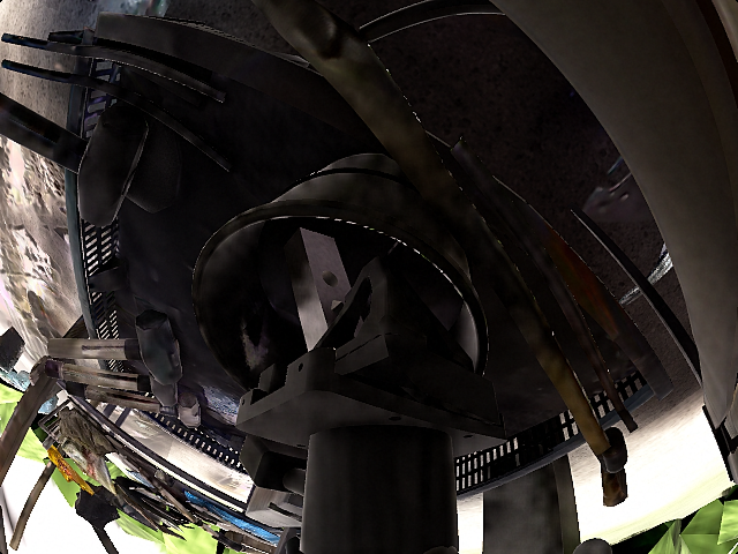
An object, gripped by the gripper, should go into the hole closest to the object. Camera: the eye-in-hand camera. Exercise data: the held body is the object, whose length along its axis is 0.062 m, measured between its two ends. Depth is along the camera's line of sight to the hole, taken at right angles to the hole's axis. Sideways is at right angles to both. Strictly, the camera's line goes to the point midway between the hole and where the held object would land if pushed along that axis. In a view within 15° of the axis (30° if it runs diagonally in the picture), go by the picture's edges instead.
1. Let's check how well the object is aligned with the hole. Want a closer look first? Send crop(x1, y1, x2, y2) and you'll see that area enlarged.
crop(300, 240, 420, 360)
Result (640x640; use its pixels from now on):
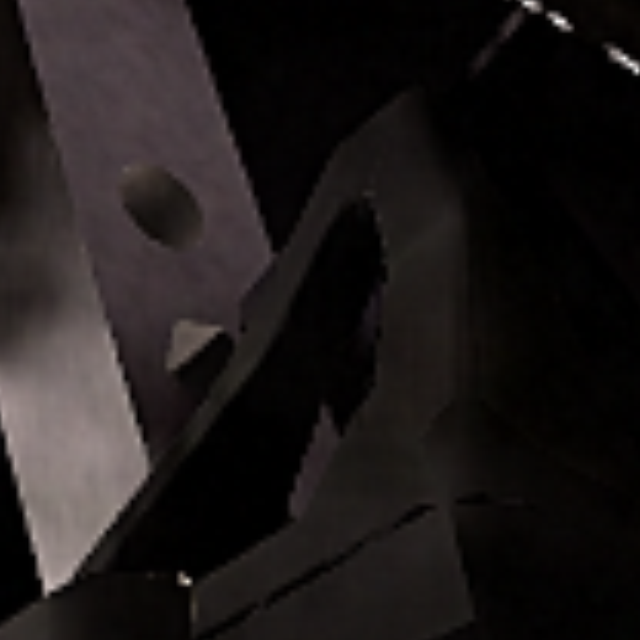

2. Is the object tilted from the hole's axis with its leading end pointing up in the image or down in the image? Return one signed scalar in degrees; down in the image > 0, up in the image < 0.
9

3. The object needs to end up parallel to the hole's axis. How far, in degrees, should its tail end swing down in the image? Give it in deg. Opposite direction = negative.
9

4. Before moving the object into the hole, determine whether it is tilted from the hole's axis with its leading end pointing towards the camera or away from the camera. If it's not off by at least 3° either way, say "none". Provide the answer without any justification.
towards

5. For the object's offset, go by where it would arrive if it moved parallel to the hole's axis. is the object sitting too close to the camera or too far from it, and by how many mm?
too far from the camera, 6.3 mm

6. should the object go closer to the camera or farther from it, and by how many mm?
closer to the camera, 6.3 mm
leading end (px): (275, 339)
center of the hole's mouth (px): (215, 371)
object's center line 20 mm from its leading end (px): (383, 211)
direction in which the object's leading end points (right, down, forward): [-0.61, 0.73, 0.31]
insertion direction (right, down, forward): [-0.65, 0.57, 0.51]
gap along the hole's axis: 4.7 mm
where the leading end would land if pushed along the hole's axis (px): (250, 360)
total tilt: 15°
